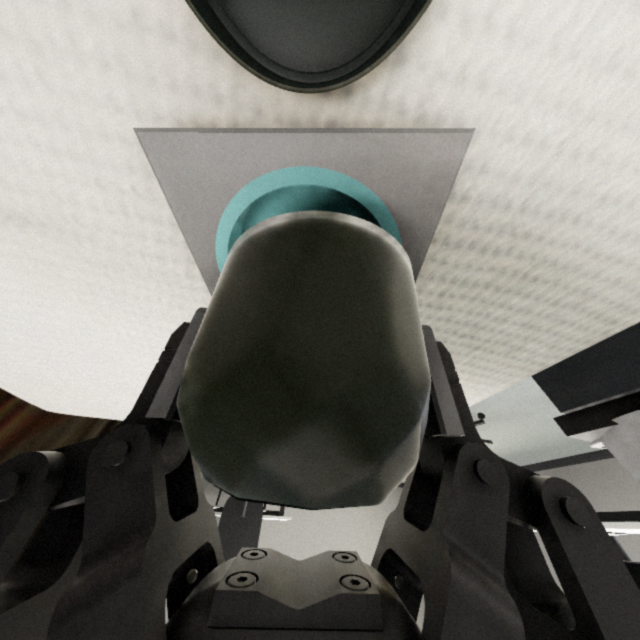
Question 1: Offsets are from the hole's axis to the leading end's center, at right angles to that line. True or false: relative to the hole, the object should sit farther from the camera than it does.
True
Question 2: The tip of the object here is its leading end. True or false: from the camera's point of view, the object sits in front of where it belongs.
True
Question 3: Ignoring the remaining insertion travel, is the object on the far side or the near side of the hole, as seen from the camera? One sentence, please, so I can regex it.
It is on the near side.
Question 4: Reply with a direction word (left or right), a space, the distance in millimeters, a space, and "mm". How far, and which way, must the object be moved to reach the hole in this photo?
left 5.3 mm
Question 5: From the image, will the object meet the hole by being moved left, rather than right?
Yes
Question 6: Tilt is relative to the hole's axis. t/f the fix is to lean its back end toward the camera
true
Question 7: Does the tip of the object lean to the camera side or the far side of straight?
It leans to the camera side, by 16°.
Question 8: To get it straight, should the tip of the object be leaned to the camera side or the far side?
Lean it 16° to the far side.
